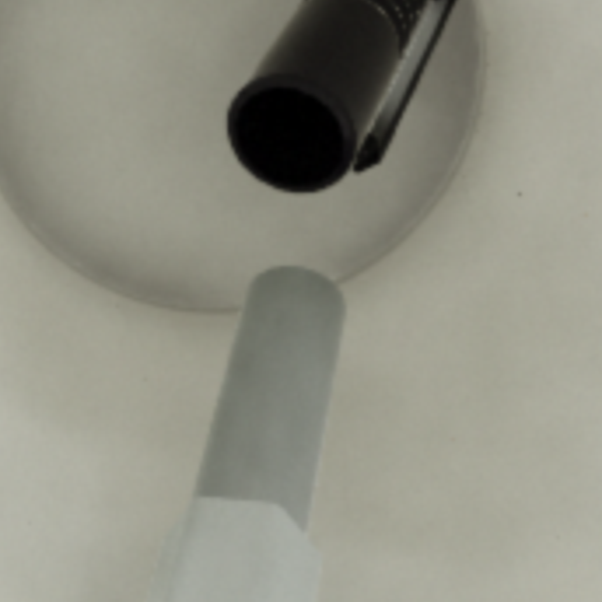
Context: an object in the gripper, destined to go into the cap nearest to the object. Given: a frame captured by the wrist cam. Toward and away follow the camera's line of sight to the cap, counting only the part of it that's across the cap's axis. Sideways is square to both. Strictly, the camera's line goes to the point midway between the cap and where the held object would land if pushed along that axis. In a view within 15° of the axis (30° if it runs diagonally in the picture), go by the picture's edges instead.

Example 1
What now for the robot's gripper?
Tilt the object's back end 9 deg left, pivoting on its leading end. Shift the object 0.7 cm left and 0.7 cm towards the camera. Then guide it straight in.
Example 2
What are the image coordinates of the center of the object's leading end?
[295, 306]
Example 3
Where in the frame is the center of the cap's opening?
[289, 137]
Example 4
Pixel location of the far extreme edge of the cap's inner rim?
[268, 178]
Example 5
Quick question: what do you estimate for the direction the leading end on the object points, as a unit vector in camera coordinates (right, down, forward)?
[0.17, -0.48, 0.86]
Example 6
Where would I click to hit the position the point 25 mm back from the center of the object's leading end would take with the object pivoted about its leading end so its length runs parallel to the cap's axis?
[197, 508]
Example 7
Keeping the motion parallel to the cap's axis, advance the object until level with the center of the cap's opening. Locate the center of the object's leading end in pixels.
[333, 227]
